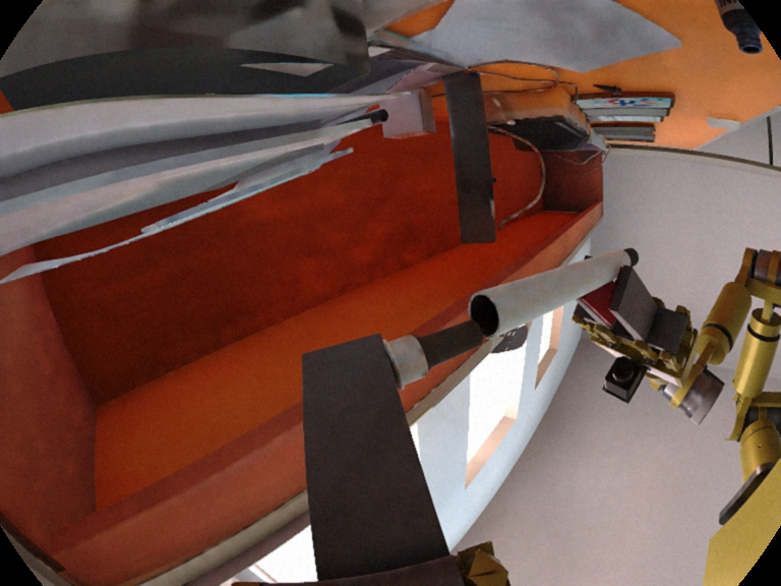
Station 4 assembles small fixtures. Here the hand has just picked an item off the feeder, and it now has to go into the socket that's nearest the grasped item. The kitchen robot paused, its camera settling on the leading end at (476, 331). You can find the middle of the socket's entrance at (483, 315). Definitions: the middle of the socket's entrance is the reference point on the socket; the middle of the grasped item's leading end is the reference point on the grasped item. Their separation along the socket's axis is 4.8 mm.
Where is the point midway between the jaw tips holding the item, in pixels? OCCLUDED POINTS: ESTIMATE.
(348, 366)
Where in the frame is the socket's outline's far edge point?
(472, 320)
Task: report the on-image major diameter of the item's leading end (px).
27
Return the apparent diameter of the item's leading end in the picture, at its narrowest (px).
11
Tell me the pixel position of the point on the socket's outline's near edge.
(496, 310)
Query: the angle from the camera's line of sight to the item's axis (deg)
67
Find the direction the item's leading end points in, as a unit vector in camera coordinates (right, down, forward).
[0.93, -0.31, 0.19]
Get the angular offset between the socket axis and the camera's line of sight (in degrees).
51
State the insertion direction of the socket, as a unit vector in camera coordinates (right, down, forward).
[0.89, -0.23, 0.40]
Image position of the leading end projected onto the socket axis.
(471, 319)
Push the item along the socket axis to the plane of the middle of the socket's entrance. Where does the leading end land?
(488, 327)
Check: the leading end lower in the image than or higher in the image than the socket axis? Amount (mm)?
3.9 mm lower
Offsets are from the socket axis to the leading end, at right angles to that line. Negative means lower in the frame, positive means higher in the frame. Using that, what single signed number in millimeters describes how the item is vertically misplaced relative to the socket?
-3.9 mm
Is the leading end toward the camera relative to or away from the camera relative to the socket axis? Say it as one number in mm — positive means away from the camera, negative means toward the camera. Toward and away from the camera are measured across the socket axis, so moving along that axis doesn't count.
-0.3
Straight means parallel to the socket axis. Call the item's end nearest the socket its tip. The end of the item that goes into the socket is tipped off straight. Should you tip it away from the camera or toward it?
away
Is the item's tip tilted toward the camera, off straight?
Yes.
